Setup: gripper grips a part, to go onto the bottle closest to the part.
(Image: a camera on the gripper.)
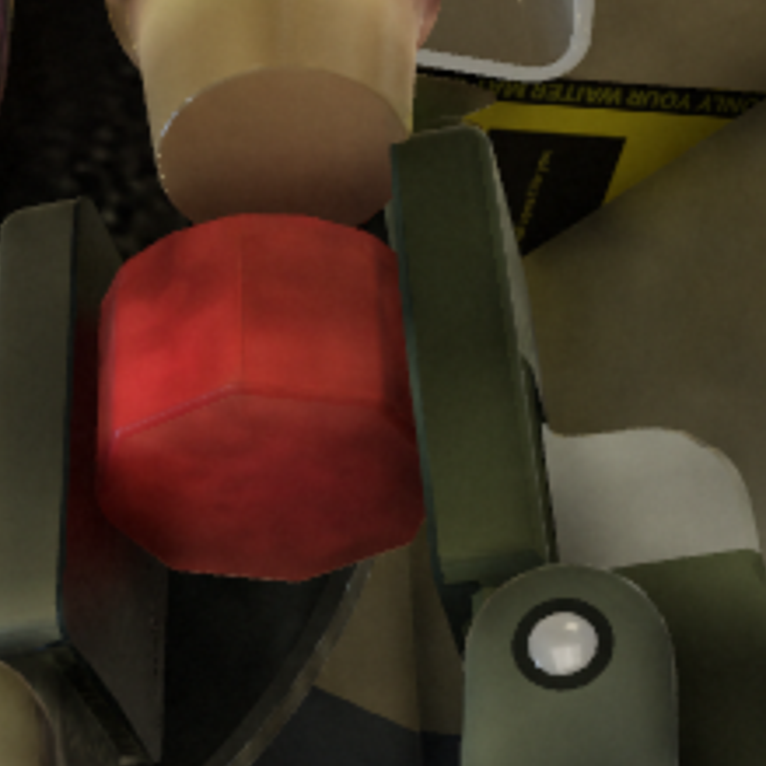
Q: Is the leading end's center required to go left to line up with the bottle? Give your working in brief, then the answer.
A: Leading end at (266, 323), bottle at (283, 161)
Gap along the axis ≈ 7.0 mm
Pushed straight on, it lands at (262, 251)
Its miss has a component of 25.3 px left
Scale that way ≈ 13.71 px/mm
Offset = 25.3 / 13.71 = 1.8 mm
=> No
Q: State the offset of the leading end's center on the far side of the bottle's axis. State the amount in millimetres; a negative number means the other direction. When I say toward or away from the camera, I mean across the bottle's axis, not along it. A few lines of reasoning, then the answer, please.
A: Leading end at (266, 323), bottle at (283, 161)
Gap along the axis ≈ 7.0 mm
Pushed straight on, it lands at (262, 251)
Its miss has a component of 89.0 px to the far side
Scale that way ≈ 9.48 px/mm
Offset = 89.0 / 9.48 = 9.4 mm
=> +9.4
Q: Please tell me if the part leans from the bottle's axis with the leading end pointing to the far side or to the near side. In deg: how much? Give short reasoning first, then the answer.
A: Leading end at (266, 323)
10 mm back along its center line: (269, 437)
If it were straight, that would be at (271, 432)
The difference has a component of 5.0 px to the far side
At about 8.73 px/mm, that's 5.0 / 8.73 = 0.6 mm
Its back end leans asin(0.6 / 10) = 3° that way, so its leading end points to the near side
=> 3 degrees to the near side
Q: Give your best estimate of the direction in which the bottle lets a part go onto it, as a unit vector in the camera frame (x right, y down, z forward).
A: [-0.03, -0.77, 0.64]
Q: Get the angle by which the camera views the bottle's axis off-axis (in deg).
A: 45
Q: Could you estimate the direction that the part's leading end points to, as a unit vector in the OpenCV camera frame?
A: [-0.02, -0.81, 0.59]
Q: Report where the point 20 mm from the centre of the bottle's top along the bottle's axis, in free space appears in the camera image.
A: (296, 379)
